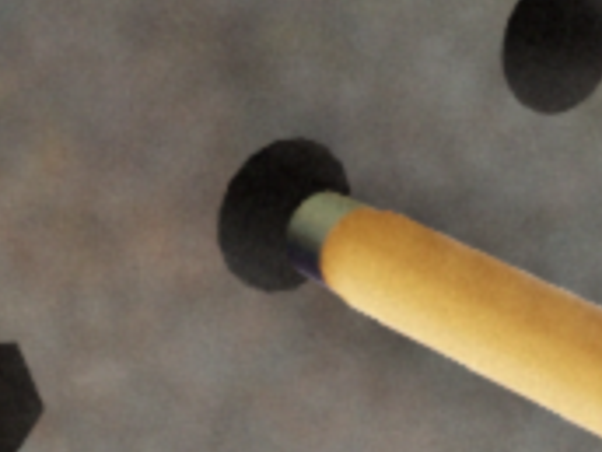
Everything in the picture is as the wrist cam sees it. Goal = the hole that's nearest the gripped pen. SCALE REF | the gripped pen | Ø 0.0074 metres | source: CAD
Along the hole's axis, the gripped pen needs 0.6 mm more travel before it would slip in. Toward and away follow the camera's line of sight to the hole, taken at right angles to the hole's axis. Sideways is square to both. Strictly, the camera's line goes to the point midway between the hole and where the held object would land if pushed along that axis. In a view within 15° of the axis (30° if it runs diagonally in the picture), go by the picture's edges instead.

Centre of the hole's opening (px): [285, 215]
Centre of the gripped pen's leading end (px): [311, 228]
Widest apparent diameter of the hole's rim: 159 px
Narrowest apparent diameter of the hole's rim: 125 px
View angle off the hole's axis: 37.5 deg
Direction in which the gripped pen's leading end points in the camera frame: [-0.59, -0.21, 0.78]
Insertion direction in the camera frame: [-0.55, -0.19, 0.81]
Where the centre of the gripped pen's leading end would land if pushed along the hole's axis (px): [306, 226]
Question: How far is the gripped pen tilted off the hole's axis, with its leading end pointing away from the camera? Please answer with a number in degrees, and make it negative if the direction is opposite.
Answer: -3.2
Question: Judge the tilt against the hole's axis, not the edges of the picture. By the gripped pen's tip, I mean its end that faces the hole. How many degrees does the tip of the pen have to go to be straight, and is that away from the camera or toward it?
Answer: 3.2°, away from the camera
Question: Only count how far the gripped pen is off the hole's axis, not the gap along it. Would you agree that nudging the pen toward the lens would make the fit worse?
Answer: No
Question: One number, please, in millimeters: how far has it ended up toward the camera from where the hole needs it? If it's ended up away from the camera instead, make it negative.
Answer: -2 mm
